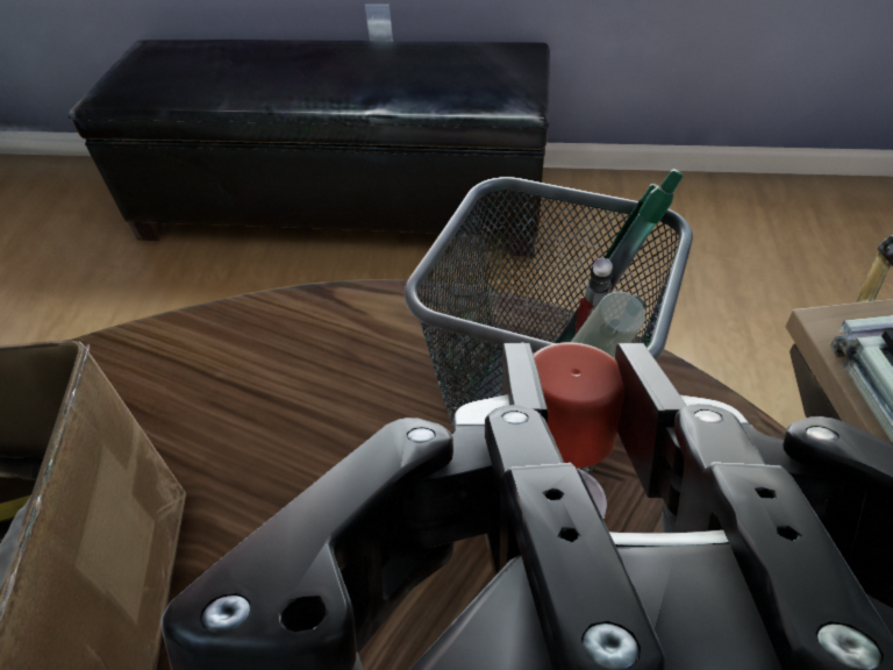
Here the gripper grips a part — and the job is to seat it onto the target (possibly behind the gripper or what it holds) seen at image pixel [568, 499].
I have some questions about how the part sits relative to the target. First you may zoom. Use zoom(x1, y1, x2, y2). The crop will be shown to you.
zoom(450, 320, 680, 550)
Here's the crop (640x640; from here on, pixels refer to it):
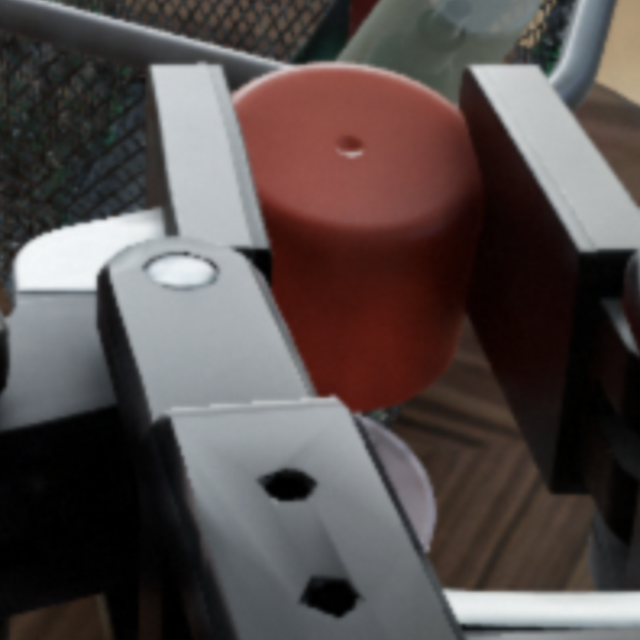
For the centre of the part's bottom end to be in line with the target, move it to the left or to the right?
right
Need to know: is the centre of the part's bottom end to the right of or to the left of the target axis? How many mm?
left, 4.3 mm
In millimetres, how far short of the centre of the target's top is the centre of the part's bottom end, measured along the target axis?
34.3 mm
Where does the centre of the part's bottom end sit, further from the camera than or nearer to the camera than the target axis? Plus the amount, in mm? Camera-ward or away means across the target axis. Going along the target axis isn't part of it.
further, 0.4 mm
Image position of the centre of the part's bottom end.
[323, 310]
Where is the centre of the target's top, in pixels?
[328, 498]
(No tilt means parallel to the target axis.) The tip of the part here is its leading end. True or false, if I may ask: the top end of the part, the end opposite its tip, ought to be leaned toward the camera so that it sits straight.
True
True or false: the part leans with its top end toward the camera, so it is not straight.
False
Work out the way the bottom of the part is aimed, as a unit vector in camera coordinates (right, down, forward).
[0.00, 0.78, 0.62]
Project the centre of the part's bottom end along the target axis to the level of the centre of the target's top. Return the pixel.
[291, 486]
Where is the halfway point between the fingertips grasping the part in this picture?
[335, 161]
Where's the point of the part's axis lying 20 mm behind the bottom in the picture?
[347, 158]
